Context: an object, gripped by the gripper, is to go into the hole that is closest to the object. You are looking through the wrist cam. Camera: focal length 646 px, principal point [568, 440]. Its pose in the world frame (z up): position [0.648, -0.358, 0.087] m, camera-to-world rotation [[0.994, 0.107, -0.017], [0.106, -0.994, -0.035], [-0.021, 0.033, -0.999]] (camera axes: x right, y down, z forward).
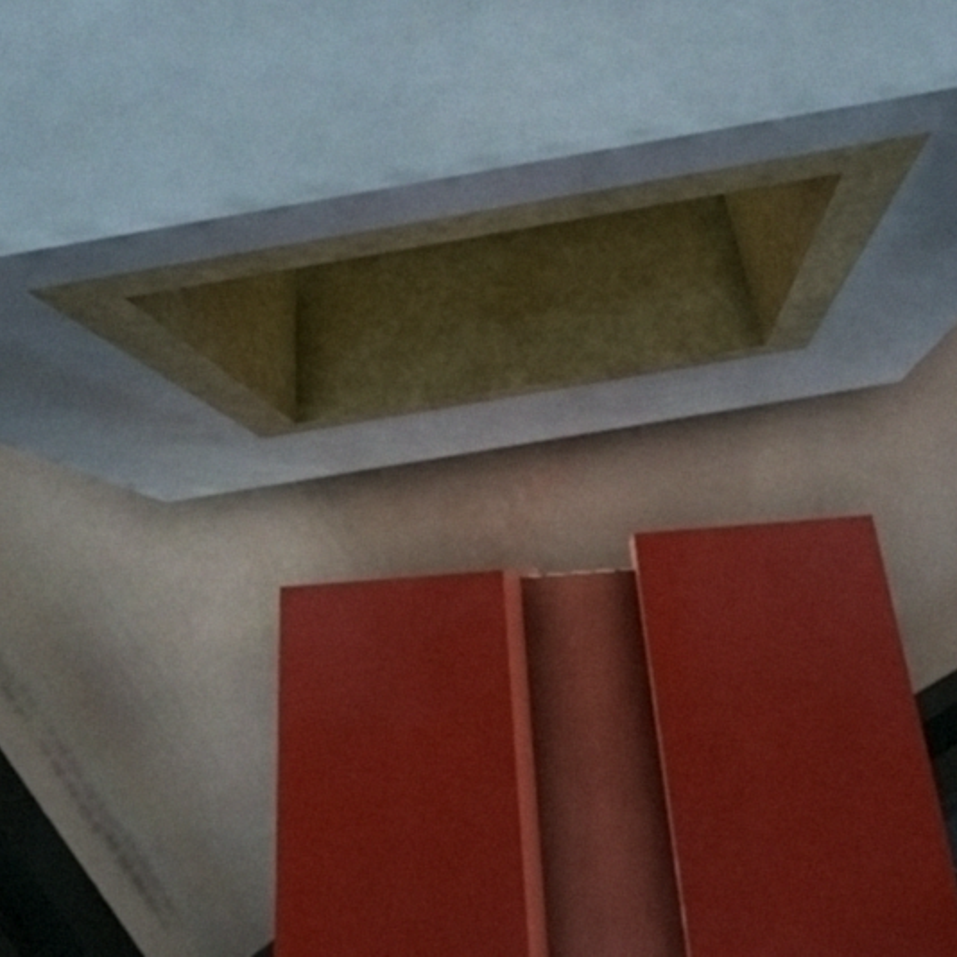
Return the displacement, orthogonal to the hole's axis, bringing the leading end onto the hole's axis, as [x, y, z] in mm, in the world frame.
[-3.1, 1.6, 6.2]
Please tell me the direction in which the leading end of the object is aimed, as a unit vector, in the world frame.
[-0.21, 0.95, -0.22]
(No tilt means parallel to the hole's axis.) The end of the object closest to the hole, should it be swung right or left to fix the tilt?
It should be swung left.
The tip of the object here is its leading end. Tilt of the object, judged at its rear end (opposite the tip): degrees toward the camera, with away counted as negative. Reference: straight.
-8°
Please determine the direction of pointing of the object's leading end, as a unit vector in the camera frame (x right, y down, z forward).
[-0.10, -0.98, 0.19]
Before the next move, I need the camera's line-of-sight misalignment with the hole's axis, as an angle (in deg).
60°
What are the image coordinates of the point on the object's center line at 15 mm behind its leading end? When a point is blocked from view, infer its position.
[596, 743]
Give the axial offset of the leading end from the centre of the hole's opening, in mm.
16.8 mm
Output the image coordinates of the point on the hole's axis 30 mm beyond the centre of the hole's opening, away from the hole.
[561, 735]
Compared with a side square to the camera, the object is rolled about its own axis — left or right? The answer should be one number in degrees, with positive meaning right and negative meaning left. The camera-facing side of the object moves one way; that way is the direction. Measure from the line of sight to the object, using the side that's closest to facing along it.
-4
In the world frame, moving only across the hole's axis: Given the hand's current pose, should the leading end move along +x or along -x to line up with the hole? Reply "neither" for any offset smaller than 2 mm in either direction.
-x
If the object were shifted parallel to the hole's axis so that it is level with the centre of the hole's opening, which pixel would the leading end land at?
[548, 358]
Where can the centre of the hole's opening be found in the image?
[508, 326]
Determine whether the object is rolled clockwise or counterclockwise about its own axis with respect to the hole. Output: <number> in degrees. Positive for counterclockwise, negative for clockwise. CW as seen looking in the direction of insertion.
1
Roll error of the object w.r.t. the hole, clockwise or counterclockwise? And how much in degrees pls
counterclockwise, 1°
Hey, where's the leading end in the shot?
[576, 543]
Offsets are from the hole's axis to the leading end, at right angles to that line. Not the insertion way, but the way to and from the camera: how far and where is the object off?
6.4 mm too far from the camera
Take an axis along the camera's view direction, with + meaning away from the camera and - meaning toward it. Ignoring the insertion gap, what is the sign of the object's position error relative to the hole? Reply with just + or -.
+
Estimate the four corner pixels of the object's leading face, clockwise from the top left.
[279, 570], [871, 507], [797, 524], [376, 568]
